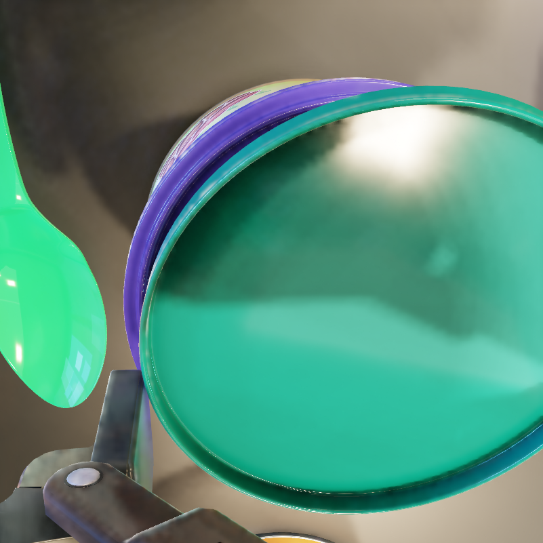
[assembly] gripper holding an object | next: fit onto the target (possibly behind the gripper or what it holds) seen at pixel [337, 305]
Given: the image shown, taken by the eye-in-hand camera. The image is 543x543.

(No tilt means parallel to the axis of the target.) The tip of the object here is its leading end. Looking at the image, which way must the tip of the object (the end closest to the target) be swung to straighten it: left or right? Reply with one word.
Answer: left
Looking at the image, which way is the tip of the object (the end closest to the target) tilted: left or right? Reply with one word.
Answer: right
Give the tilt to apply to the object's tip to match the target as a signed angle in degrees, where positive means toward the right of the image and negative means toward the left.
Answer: -2.7°
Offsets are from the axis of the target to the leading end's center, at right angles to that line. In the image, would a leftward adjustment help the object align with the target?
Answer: Yes
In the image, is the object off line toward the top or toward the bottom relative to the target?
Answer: Toward the top
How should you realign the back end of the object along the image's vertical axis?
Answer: Tilt it up
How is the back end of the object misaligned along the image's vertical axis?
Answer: Tilted down
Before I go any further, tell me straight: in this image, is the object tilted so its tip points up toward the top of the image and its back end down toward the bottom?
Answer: Yes
